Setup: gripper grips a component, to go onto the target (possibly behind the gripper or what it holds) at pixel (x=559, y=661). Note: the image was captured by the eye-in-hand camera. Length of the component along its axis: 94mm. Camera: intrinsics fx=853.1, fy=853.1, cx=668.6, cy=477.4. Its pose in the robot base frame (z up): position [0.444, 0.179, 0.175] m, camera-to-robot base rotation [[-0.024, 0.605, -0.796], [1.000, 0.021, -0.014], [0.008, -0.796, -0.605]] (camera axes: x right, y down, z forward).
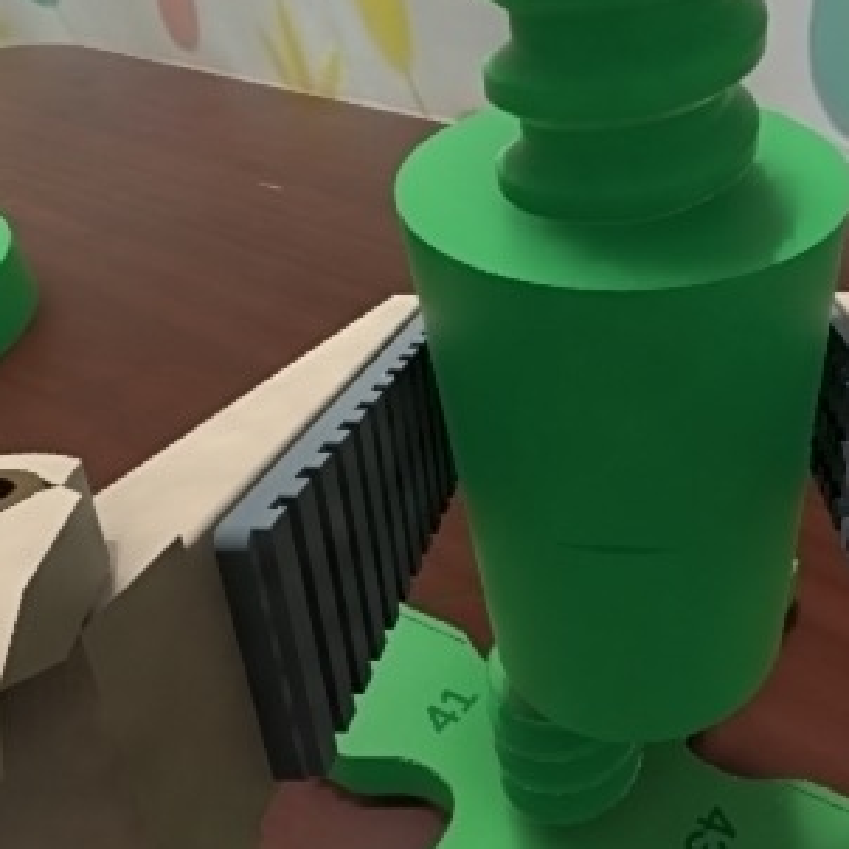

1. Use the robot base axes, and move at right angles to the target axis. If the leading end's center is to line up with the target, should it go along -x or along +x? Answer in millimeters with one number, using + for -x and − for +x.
-3.6
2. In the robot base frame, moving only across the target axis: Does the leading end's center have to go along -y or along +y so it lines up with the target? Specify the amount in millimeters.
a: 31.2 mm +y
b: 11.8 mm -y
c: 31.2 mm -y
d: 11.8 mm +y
b
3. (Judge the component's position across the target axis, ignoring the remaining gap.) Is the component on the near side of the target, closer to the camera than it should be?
No
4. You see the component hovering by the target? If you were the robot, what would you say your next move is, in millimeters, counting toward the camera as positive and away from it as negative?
+2.0 mm
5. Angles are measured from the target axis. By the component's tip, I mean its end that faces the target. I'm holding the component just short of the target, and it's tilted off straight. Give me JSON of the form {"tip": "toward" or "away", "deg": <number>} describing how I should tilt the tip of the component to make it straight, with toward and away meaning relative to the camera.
{"tip": "toward", "deg": 6}
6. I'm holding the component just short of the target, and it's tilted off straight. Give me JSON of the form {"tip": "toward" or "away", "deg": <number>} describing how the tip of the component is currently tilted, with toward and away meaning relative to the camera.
{"tip": "away", "deg": 6}
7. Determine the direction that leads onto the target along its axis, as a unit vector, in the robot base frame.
[0.00, 0.00, -1.00]
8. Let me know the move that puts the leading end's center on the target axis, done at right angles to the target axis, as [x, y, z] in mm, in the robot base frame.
[3.6, -11.8, 0.0]
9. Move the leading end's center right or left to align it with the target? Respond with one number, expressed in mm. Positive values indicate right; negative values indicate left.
-12.2
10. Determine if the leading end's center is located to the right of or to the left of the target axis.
right
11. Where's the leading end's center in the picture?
[639, 612]
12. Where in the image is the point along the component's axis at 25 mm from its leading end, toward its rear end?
[635, 491]
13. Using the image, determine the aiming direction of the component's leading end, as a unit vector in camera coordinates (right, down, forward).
[-0.01, 0.72, 0.69]
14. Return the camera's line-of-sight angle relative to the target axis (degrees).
41 degrees
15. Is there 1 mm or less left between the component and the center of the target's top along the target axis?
no
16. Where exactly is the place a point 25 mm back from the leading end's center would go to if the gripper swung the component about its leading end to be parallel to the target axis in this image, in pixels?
[636, 477]
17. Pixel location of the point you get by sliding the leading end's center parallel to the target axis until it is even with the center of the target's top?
[639, 645]
